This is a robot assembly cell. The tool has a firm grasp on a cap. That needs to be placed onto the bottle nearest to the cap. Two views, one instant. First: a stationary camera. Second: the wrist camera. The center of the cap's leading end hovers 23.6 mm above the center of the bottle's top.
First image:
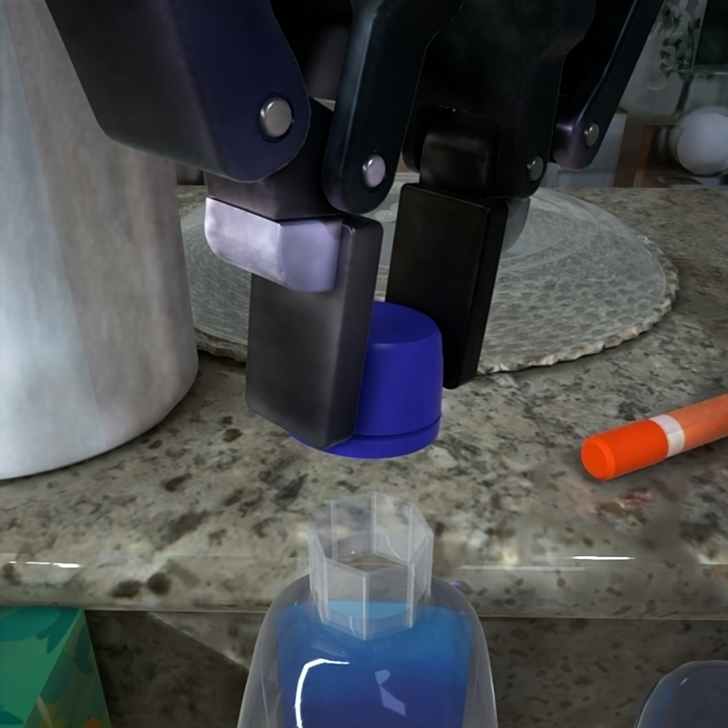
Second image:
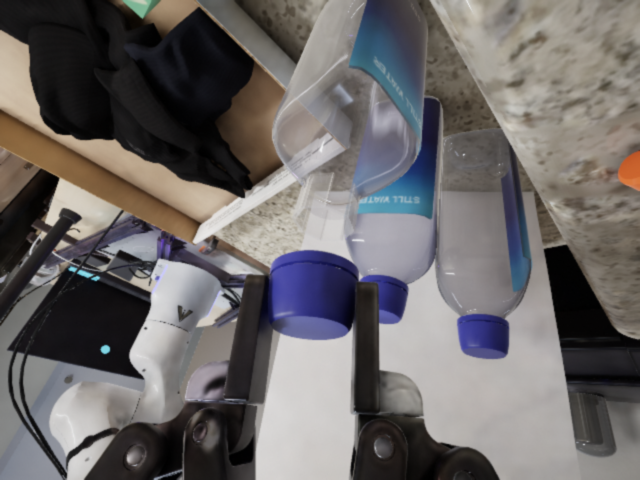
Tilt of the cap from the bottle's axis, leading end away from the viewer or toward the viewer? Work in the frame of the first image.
toward
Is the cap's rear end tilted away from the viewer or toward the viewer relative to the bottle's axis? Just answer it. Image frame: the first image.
away
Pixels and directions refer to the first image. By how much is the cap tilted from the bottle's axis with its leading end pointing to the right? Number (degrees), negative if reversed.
-5.2
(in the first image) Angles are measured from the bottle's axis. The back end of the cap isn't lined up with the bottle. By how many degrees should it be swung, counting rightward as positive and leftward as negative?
-5.2°
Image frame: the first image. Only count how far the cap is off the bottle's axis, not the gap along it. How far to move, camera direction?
5 mm toward the camera.
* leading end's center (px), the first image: [359, 422]
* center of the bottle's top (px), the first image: [370, 530]
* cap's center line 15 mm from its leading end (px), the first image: [366, 352]
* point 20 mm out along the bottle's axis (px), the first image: [371, 451]
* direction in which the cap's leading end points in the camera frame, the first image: [-0.09, 0.92, 0.38]
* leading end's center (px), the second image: [314, 270]
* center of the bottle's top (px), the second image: [323, 224]
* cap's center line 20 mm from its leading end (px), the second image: [310, 324]
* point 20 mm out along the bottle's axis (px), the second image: [312, 267]
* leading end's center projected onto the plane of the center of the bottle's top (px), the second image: [327, 218]
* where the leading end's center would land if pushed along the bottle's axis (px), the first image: [359, 515]
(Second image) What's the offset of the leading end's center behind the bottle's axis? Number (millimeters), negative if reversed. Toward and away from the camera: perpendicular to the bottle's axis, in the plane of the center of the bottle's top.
-5
